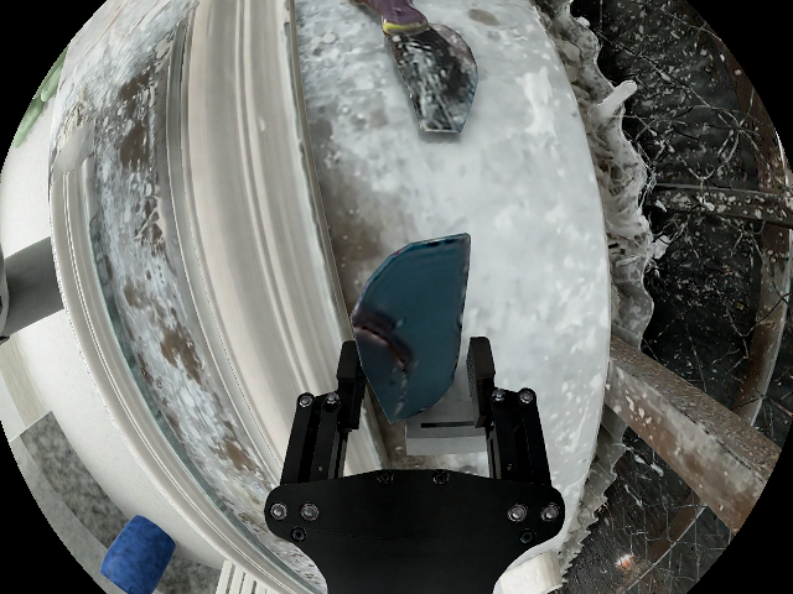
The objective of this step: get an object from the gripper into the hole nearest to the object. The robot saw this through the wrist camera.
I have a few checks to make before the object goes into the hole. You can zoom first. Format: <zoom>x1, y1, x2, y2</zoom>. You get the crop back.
<zoom>280, 240, 550, 510</zoom>
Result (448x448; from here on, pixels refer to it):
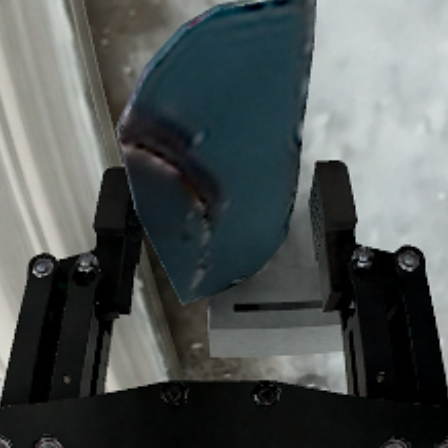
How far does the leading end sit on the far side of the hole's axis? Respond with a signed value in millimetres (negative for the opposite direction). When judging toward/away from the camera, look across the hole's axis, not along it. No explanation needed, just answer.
+4
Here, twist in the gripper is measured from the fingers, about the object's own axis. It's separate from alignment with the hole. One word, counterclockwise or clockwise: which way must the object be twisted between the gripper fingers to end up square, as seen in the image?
clockwise
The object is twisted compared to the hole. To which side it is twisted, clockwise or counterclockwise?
Counterclockwise
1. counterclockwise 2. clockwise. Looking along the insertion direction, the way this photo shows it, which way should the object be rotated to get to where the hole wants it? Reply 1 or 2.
2
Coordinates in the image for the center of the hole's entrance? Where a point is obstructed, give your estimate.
(292, 305)
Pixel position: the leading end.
(230, 286)
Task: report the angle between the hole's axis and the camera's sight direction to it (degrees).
23.1
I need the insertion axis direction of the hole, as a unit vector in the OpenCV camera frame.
[0.06, 0.74, 0.67]
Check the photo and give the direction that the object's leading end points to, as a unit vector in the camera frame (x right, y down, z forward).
[0.06, 0.75, 0.66]
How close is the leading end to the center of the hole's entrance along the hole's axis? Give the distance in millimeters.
1 mm
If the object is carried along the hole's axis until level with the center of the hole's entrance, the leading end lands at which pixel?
(230, 287)
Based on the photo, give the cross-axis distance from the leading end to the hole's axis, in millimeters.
23
